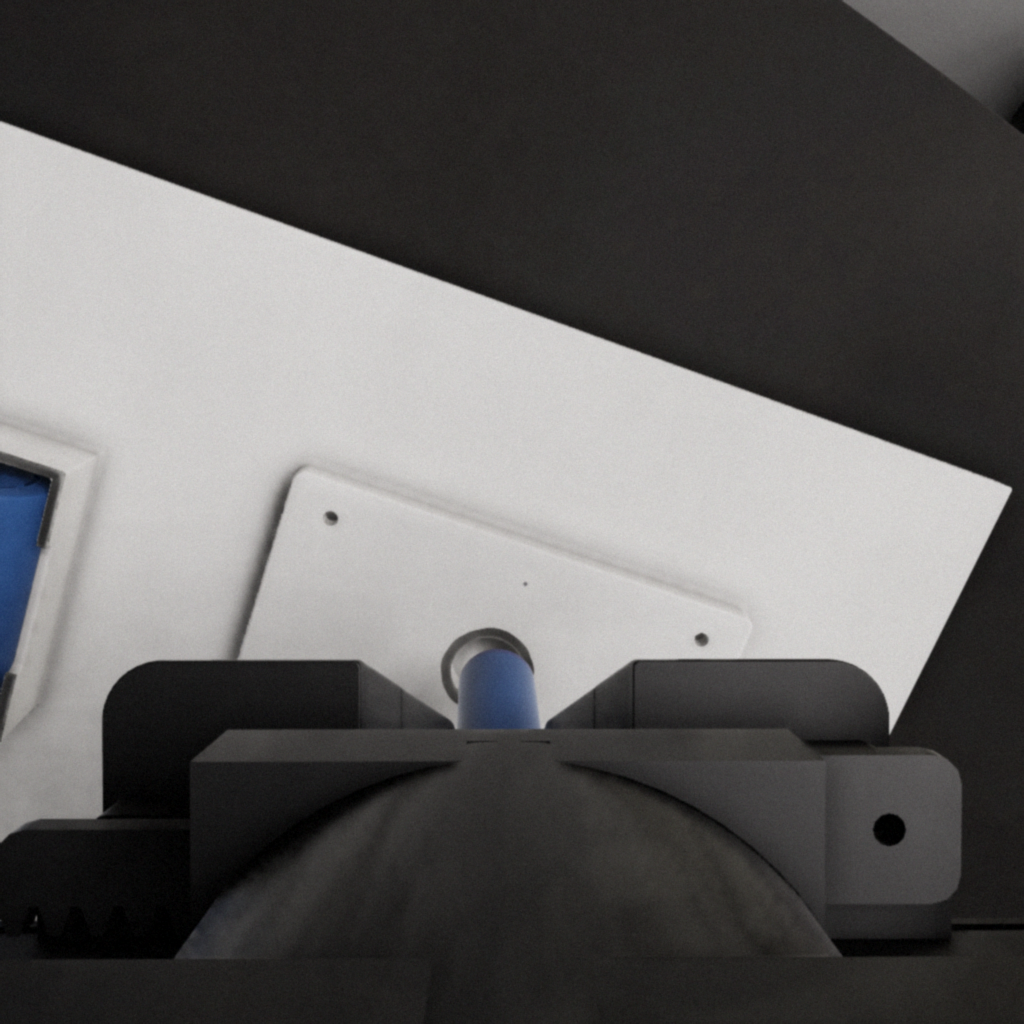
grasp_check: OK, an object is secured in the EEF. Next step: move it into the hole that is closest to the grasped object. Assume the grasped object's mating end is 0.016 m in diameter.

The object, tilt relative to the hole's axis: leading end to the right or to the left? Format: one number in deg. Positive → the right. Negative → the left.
0
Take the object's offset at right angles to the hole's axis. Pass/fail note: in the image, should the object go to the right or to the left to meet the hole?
To the left
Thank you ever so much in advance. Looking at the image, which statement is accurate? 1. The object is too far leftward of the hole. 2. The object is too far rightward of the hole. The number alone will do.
2
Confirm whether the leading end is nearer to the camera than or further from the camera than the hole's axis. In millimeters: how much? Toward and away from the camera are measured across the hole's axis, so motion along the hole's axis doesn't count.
Nearer, 7.4 mm
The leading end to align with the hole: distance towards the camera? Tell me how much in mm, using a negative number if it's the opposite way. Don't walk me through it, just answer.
-7.4
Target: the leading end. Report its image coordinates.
[496, 683]
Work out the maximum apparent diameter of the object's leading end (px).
76 px
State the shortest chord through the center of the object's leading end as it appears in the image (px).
69 px
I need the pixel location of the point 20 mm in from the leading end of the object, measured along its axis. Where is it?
[497, 726]
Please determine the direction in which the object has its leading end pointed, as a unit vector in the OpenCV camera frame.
[-0.03, -0.24, 0.97]
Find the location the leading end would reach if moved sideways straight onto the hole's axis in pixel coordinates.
[487, 715]
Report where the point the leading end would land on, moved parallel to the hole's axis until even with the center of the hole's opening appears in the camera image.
[495, 642]
